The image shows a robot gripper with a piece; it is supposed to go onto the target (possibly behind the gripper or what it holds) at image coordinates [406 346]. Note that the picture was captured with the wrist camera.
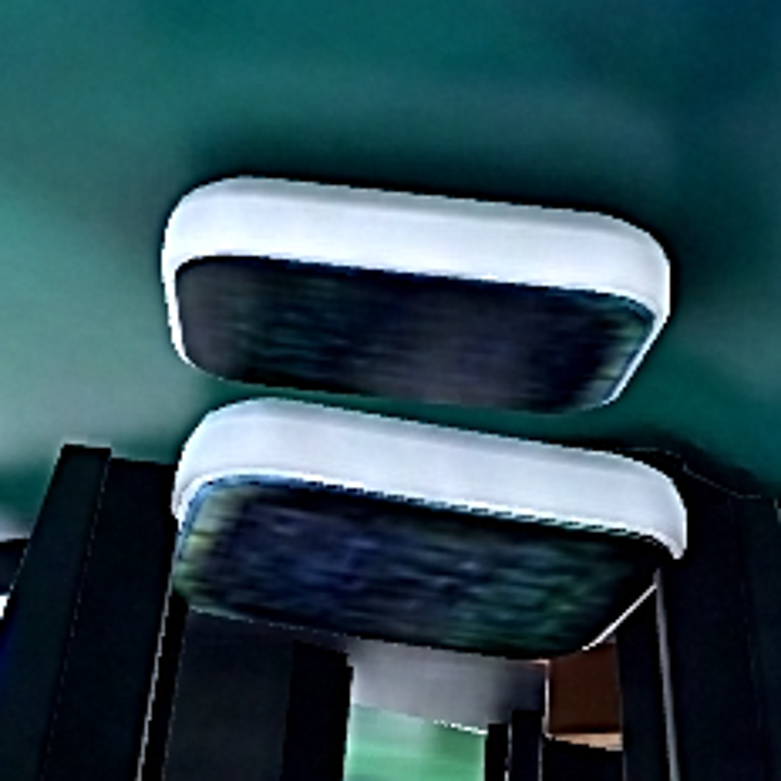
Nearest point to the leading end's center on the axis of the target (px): (396, 463)
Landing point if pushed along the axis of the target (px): (424, 371)
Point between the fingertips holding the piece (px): (413, 538)
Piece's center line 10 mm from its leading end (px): (409, 576)
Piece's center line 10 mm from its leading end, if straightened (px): (406, 581)
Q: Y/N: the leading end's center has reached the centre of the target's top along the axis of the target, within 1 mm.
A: No
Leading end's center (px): (414, 484)
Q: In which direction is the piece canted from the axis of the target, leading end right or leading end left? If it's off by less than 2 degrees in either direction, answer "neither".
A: neither
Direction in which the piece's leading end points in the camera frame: [0.06, -0.76, 0.64]
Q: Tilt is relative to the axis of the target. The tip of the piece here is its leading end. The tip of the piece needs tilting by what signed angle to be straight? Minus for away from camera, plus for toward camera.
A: +11°
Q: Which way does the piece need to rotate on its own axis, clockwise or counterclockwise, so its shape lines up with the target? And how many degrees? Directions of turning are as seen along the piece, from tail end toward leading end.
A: Counterclockwise, 9 degrees
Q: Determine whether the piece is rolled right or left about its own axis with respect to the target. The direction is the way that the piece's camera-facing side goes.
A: Right
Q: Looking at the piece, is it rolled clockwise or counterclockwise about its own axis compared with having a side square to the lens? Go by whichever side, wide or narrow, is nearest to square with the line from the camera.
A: Clockwise
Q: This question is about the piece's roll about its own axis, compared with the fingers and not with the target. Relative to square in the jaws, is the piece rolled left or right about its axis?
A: Right
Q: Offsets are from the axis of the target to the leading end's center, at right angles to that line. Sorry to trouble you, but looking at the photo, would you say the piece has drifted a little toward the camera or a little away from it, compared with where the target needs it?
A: away
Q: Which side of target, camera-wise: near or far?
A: Far.
